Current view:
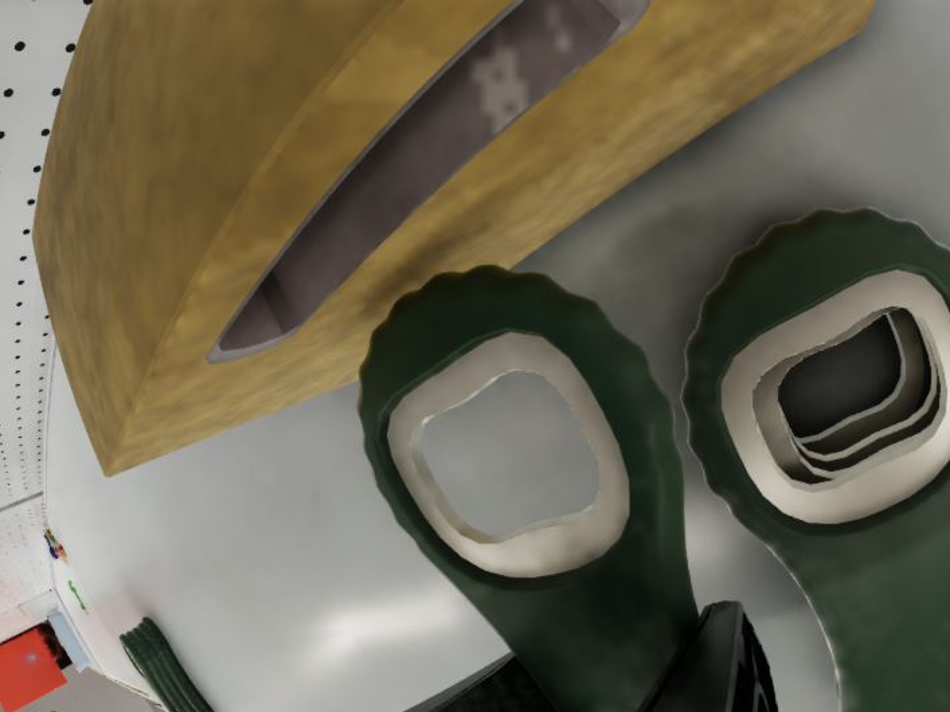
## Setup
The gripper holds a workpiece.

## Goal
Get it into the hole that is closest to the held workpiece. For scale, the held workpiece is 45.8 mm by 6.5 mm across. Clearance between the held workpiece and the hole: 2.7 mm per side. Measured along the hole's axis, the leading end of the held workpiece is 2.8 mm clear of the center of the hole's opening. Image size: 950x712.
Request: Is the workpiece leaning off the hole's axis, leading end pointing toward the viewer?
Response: no
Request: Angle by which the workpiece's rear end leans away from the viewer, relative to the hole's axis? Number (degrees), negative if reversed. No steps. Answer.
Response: -2
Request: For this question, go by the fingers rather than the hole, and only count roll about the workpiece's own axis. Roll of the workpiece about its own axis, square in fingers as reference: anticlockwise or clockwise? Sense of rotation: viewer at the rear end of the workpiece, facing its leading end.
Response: anticlockwise
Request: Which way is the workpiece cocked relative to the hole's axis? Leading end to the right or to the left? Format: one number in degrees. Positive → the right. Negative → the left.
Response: 0
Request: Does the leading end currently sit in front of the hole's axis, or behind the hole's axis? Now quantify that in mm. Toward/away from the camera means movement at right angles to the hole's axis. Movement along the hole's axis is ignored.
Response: behind, 21.9 mm
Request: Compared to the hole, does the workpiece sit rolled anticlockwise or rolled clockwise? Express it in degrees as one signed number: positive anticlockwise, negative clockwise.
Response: 5
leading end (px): (403,296)
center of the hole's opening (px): (376,202)
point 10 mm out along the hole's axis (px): (433,297)
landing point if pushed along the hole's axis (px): (393,278)
